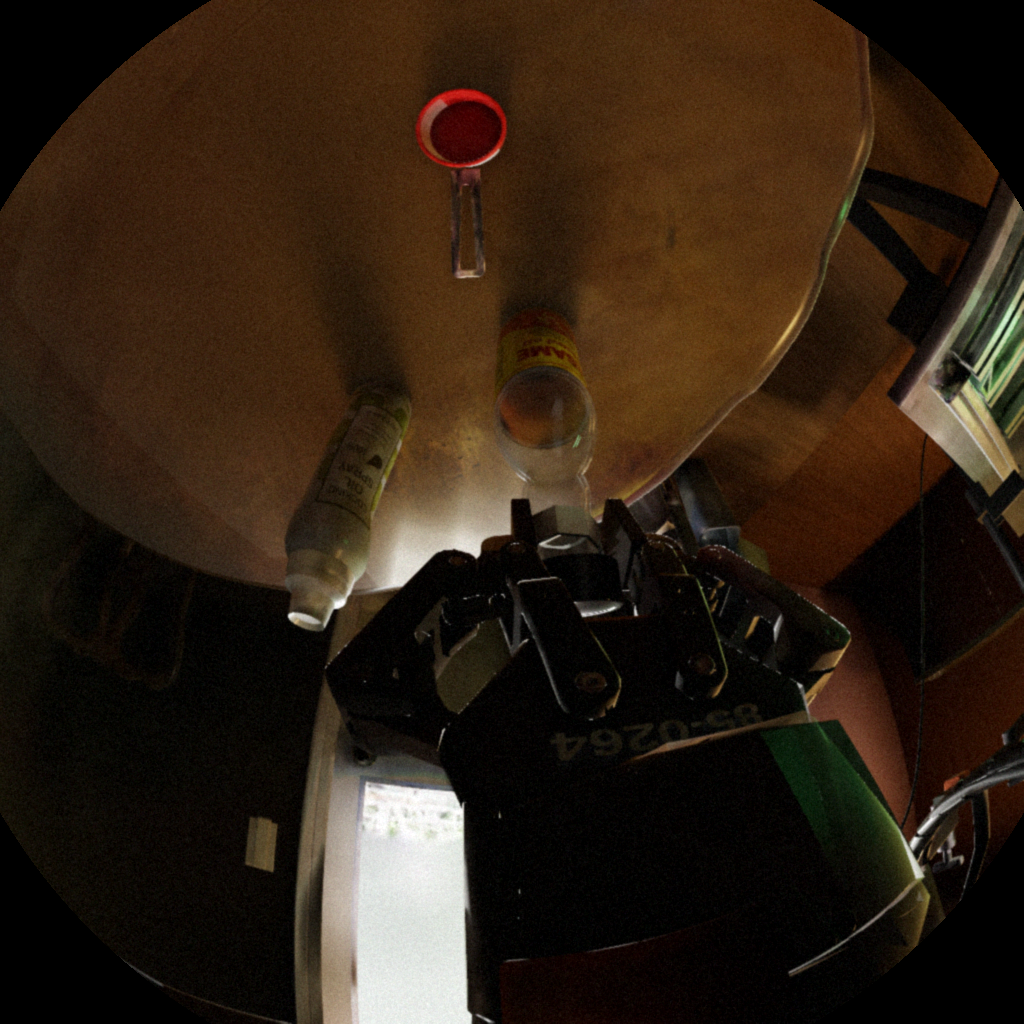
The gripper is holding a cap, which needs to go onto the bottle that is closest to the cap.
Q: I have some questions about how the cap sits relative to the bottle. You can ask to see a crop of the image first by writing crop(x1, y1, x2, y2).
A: crop(500, 510, 640, 650)
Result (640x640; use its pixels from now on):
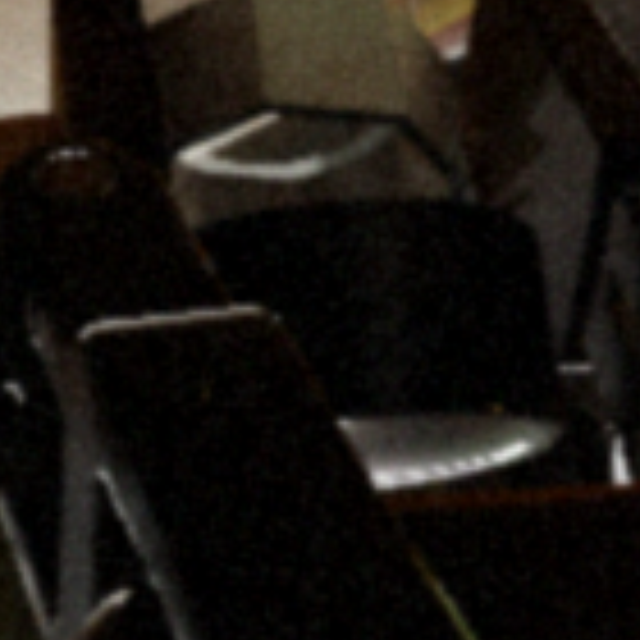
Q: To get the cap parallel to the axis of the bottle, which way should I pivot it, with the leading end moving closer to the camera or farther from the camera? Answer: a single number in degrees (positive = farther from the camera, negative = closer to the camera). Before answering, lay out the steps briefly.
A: If it were straight, the cap would be seen about 56° from end-on
It's seen about 74° from end-on
Its tail end leans 74 - 56 = 18° farther from the camera, so its leading end points closer to the camera
=> 18
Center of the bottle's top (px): (294, 211)
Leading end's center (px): (331, 259)
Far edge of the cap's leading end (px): (336, 311)
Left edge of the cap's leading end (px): (120, 279)
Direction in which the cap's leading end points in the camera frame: [-0.04, -0.91, 0.41]
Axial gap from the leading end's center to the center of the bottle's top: 5.4 mm
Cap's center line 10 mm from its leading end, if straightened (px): (342, 361)
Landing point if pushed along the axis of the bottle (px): (324, 207)
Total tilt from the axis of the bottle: 18°
